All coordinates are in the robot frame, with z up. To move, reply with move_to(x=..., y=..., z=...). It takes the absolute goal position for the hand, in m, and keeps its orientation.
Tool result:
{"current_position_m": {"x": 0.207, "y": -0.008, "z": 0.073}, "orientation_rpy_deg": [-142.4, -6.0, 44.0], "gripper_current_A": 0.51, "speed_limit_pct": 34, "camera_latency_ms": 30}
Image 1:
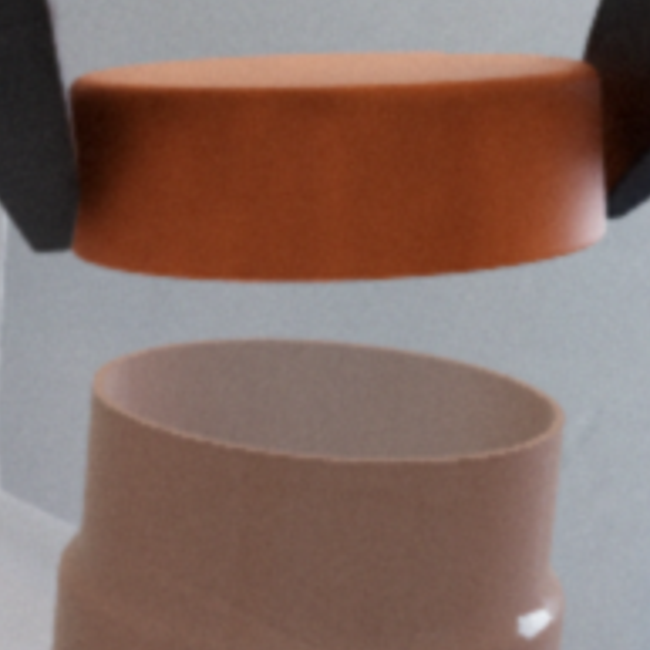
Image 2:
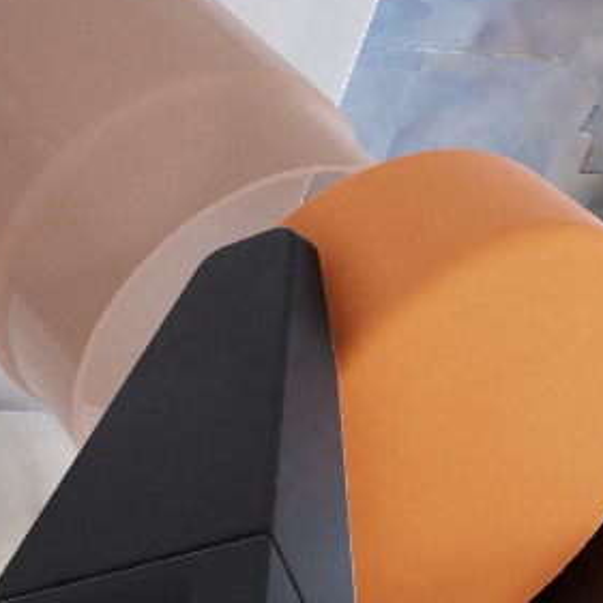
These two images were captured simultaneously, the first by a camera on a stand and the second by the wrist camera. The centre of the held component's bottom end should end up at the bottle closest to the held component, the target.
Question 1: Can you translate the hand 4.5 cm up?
move_to(x=0.207, y=-0.008, z=0.118)
